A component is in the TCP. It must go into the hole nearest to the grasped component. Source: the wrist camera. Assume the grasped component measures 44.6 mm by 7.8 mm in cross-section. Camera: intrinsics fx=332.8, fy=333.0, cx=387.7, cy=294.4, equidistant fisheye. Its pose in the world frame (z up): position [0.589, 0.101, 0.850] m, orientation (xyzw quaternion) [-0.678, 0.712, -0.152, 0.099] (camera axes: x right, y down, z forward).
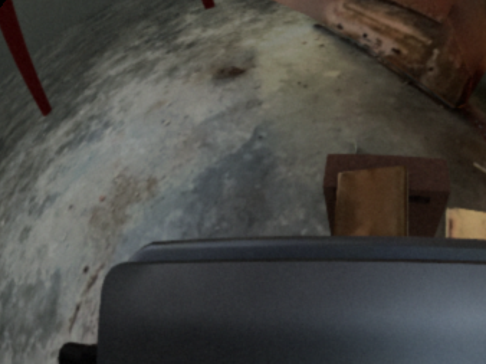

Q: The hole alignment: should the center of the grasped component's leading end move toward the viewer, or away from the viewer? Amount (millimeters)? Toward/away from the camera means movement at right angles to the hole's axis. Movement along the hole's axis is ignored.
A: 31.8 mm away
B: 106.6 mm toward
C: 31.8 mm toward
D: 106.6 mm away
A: A

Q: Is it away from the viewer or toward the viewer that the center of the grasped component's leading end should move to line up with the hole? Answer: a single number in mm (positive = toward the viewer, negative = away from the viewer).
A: -31.8

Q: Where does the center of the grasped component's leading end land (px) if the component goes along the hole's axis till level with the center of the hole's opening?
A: [372, 169]

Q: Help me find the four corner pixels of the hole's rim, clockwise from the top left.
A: [368, 193], [431, 197], [428, 204], [367, 201]

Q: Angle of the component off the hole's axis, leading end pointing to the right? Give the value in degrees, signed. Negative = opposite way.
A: 0.0

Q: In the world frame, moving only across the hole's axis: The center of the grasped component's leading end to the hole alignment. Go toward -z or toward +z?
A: -z

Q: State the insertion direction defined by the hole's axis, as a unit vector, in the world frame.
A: [1.00, -0.07, 0.00]

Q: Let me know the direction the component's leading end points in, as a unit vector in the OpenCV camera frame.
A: [0.01, -0.95, 0.31]

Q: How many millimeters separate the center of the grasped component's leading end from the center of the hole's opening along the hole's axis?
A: 1.6 mm

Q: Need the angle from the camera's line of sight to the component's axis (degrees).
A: 50.6

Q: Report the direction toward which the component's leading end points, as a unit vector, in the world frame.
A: [1.00, -0.06, 0.04]

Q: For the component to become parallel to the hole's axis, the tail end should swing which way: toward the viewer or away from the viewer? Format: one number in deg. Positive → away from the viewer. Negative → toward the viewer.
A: -2.3

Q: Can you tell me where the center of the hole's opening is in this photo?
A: [399, 198]

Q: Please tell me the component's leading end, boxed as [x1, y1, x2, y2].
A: [338, 164, 407, 179]

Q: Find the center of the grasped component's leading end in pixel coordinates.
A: [372, 171]

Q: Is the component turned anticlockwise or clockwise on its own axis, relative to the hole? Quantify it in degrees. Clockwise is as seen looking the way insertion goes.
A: 14.4 degrees anticlockwise

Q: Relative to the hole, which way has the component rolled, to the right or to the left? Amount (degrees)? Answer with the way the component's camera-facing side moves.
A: 14.4 degrees left
